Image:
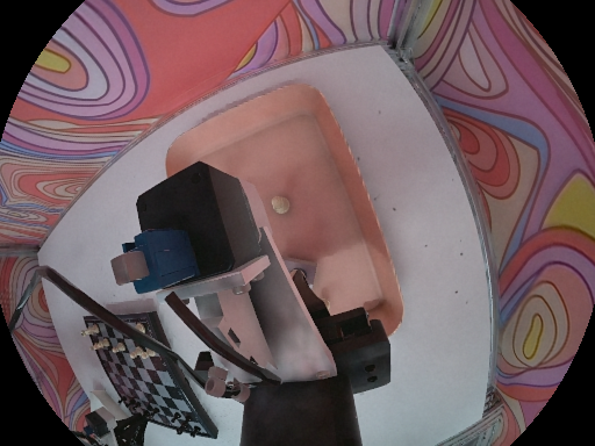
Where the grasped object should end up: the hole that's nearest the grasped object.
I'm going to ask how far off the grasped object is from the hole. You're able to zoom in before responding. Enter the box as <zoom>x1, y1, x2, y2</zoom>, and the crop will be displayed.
<zoom>240, 230, 360, 350</zoom>
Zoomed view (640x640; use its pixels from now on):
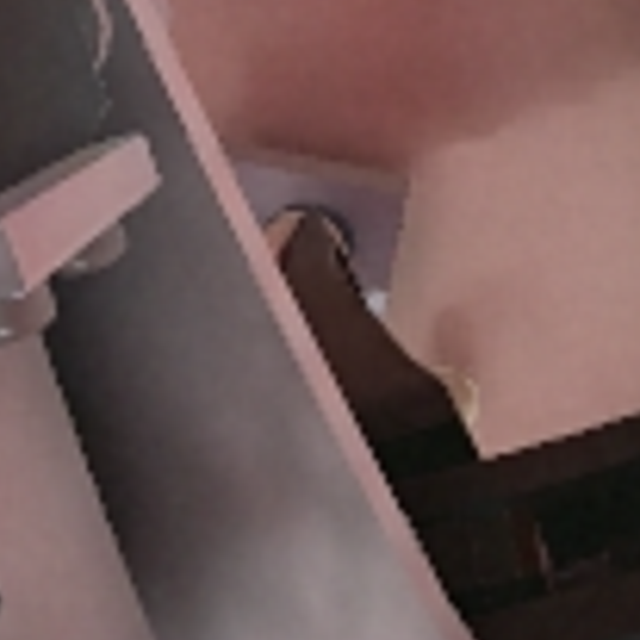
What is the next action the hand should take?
It's lined up and straight, so guide it straight in.
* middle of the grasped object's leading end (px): (302, 253)
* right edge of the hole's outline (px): (356, 249)
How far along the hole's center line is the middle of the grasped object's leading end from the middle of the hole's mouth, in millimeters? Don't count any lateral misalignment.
Can't tell exactly from nearly end-on: roughly 0 to 12 mm. A look from the side would settle it.
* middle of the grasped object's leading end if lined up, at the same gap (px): (305, 254)
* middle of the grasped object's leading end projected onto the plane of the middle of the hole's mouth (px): (305, 247)
